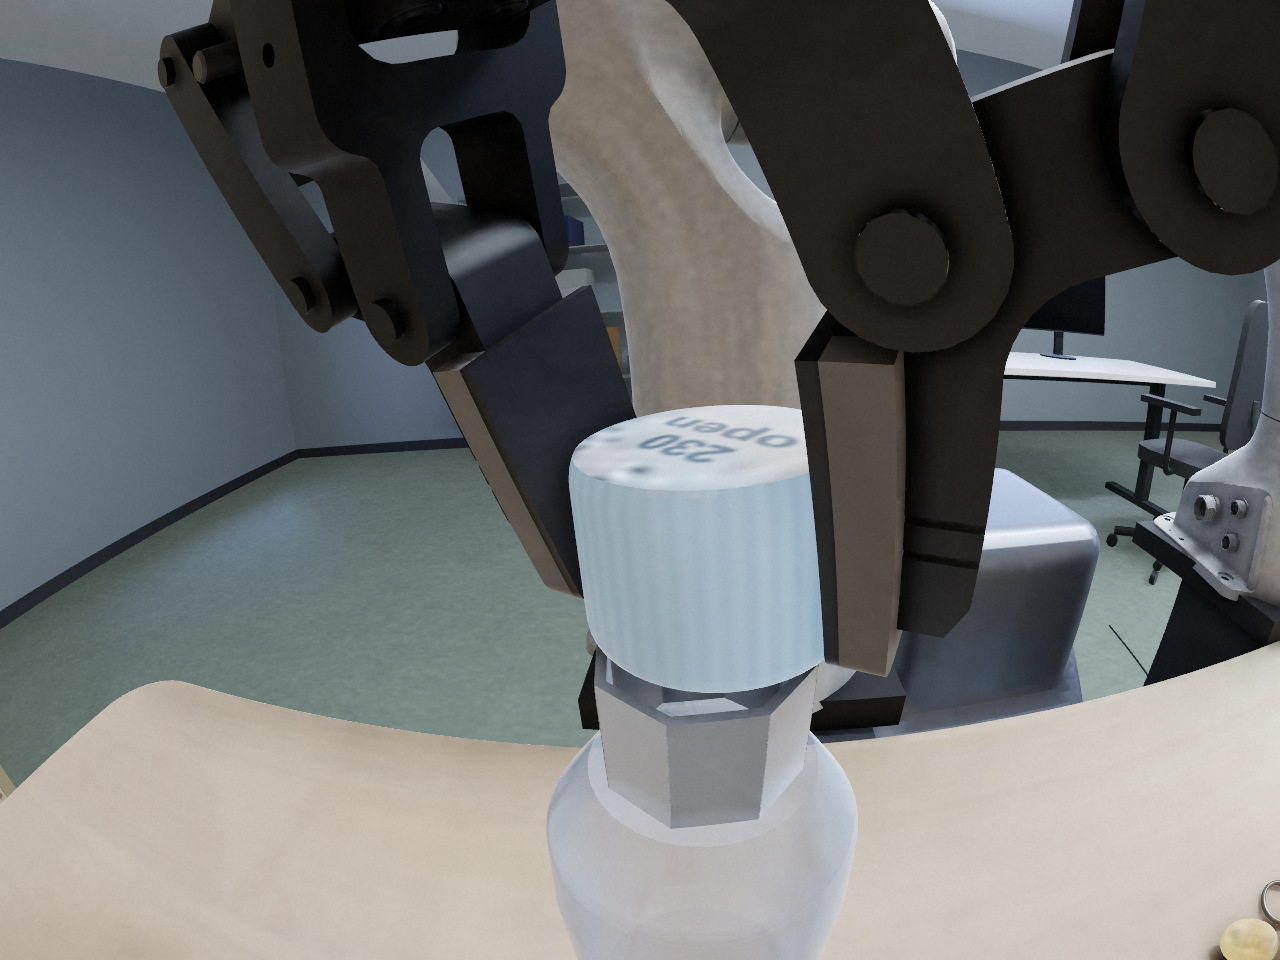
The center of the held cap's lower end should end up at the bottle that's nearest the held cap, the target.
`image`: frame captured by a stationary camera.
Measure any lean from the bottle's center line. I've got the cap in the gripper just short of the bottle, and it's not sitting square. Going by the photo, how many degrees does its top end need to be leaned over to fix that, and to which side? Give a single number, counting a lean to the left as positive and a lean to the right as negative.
-3°
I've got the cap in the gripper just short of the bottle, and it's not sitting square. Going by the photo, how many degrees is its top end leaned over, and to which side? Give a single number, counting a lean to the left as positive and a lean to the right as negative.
3°
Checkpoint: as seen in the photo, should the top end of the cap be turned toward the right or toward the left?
right
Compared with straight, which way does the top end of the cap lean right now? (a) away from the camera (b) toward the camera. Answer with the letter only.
b
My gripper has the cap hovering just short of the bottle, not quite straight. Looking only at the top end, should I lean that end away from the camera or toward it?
Away from the camera.
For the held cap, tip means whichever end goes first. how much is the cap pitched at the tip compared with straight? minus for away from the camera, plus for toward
-3°
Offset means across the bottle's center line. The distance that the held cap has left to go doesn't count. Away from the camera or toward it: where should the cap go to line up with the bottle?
Toward it
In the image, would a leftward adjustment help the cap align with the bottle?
Yes
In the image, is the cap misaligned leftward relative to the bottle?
No
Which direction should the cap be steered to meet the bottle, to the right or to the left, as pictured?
It should be steered to the left.
